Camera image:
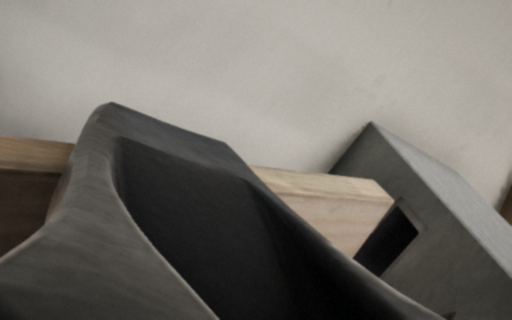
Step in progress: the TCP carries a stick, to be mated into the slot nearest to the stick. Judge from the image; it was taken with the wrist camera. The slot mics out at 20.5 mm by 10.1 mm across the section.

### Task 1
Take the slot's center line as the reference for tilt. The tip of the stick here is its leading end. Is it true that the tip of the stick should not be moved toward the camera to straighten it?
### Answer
No

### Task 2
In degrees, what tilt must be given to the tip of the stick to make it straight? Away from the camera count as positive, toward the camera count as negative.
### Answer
-11°

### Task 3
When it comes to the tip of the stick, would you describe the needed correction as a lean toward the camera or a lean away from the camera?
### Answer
Toward

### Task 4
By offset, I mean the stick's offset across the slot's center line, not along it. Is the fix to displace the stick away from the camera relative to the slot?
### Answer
Yes

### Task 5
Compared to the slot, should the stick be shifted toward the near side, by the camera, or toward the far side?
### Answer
Toward the far side, 3.7 mm.

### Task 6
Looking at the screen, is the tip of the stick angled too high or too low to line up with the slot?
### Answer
Too high

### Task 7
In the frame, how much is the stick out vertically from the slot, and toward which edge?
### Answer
4.5 mm, toward the top edge

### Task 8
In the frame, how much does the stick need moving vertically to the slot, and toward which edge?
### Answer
4.5 mm, toward the bottom edge

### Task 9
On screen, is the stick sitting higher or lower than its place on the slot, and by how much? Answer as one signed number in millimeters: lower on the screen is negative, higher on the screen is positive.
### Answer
+4.5 mm
